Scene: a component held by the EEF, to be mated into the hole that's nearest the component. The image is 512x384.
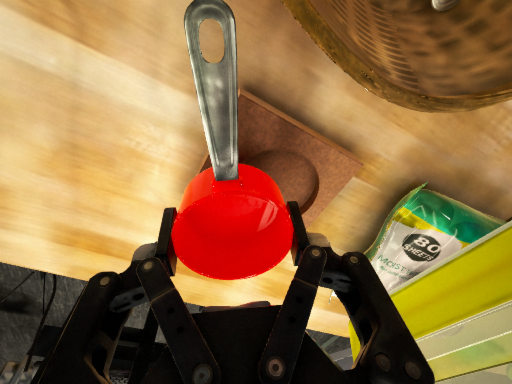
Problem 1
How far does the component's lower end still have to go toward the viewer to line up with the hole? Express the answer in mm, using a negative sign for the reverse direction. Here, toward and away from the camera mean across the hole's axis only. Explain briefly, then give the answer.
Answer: Leading end at (233, 206), hole at (274, 191)
Gap along the axis ≈ 22.7 mm
Pushed straight in, it lands at (232, 188)
Its miss has a component of 7.6 px toward the viewer
Scale that way ≈ 1.04 px/mm
Offset = 7.6 / 1.04 = 7.3 mm
Final answer: -7.3

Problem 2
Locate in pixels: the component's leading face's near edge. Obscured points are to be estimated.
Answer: (224, 162)

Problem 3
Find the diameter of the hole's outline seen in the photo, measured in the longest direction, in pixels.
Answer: 92

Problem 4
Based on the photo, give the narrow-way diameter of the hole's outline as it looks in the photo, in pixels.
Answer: 75

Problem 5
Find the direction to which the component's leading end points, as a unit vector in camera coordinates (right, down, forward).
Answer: [-0.09, -0.56, 0.82]

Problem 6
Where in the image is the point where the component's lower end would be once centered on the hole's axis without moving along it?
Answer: (278, 208)
